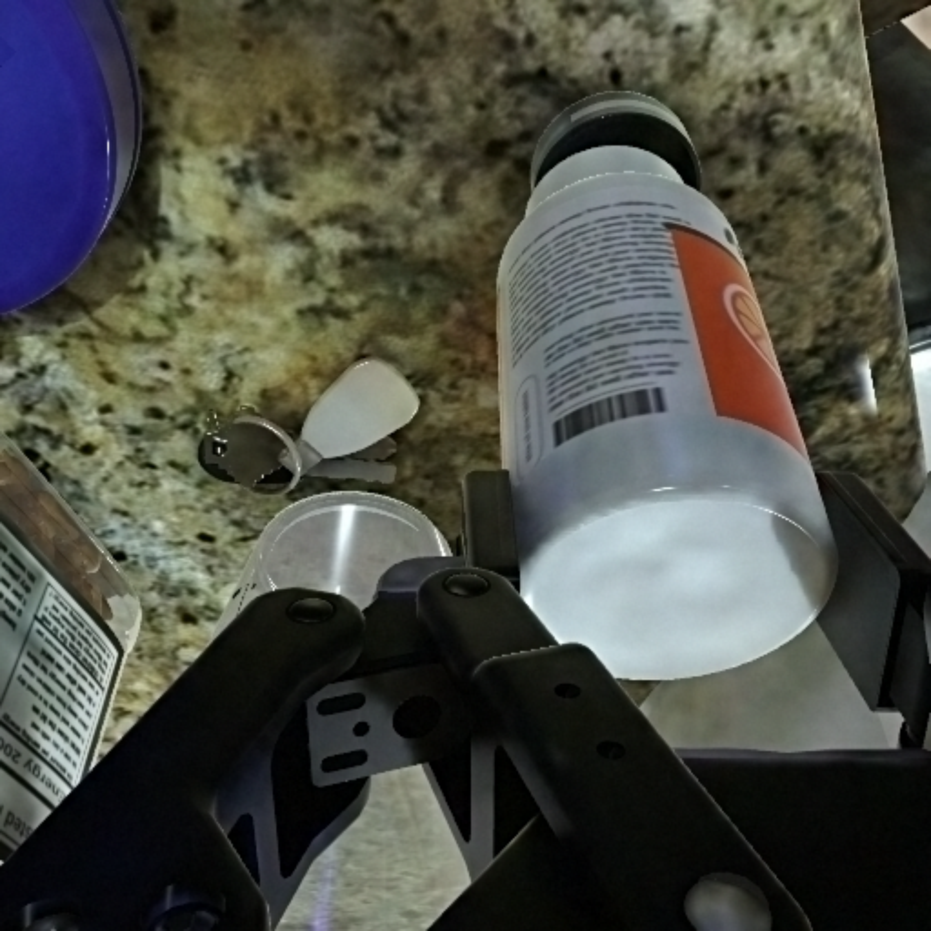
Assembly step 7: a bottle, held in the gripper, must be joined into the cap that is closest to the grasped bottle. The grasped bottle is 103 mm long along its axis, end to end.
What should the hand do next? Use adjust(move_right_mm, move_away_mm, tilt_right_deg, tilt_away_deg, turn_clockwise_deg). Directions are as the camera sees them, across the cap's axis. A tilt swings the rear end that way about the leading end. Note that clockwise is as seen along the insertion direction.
adjust(3.8, 3.2, 2, -4, 0)
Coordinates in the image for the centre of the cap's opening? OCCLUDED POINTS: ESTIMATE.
(617, 194)
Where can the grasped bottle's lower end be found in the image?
(606, 221)
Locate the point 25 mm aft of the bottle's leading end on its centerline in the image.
(618, 288)
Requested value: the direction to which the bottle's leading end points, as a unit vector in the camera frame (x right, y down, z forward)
[0.00, -0.72, 0.69]
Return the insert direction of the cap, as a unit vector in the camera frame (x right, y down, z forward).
[-0.01, -0.67, 0.74]
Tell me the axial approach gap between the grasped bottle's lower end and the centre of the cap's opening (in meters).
0.0163
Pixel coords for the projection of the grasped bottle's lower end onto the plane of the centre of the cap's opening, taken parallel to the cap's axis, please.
(598, 187)
